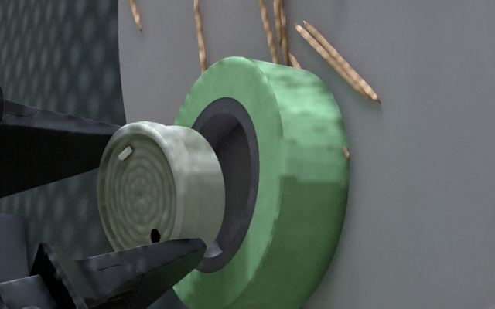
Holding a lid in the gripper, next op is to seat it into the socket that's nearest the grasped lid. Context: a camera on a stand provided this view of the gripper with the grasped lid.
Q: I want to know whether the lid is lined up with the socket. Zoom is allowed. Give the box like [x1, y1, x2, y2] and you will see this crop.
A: [70, 39, 340, 309]
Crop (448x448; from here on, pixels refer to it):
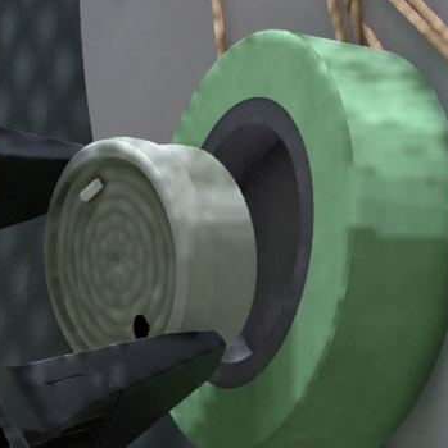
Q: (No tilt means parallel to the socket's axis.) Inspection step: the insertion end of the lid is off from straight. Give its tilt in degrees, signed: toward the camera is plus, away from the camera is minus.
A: -12°
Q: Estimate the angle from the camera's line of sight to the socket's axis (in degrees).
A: 62
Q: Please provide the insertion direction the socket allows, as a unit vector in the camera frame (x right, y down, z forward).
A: [0.86, 0.13, 0.49]
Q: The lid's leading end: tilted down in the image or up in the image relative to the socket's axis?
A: up
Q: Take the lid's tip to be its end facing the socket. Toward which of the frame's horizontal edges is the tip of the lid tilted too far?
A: Toward the top edge
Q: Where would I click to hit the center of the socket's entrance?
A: (238, 241)
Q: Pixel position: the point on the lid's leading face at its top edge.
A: (186, 144)
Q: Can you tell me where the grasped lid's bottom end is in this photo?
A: (186, 254)
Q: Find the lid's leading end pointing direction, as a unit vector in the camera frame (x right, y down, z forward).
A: [0.75, -0.05, 0.65]
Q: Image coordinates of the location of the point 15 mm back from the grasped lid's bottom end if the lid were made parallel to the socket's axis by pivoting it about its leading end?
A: (122, 246)
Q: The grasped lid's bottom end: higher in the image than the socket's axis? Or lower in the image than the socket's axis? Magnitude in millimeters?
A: 4 mm lower
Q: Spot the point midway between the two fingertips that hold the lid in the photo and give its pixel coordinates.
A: (152, 258)
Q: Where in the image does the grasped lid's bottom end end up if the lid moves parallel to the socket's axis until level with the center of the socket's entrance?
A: (229, 259)
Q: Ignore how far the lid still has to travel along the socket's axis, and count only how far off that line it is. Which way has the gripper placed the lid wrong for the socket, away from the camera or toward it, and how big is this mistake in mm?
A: Away from the camera, 3 mm.
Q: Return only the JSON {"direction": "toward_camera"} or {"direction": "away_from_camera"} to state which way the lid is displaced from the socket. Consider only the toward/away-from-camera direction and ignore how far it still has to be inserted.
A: {"direction": "away_from_camera"}
